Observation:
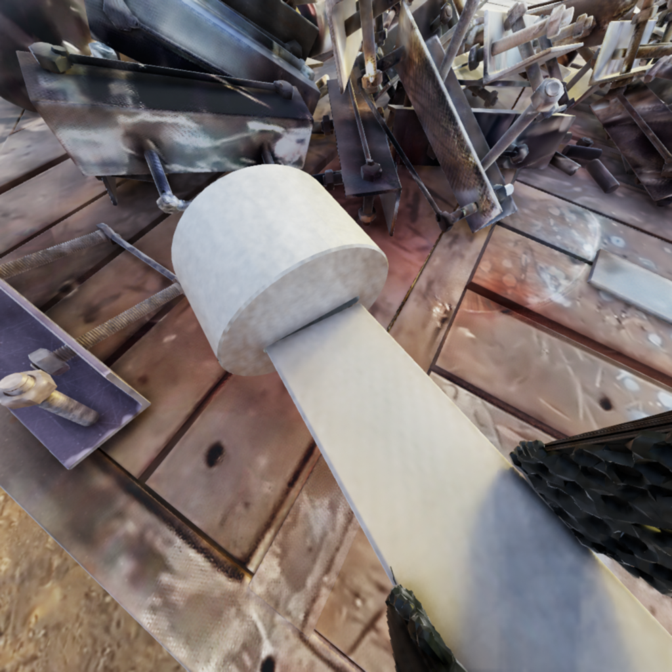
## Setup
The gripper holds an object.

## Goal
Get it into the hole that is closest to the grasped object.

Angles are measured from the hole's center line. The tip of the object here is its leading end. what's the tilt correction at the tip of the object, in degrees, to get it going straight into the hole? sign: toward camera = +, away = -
+11.2°

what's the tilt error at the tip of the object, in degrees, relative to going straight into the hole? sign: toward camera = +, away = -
-11.2°

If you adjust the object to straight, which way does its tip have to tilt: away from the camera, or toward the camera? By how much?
Toward the camera, 11.2 degrees

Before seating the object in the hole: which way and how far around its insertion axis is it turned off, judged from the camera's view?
clockwise 5.3°

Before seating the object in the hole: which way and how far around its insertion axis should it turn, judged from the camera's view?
counterclockwise 5.3°

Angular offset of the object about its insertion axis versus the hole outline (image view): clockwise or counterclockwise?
clockwise
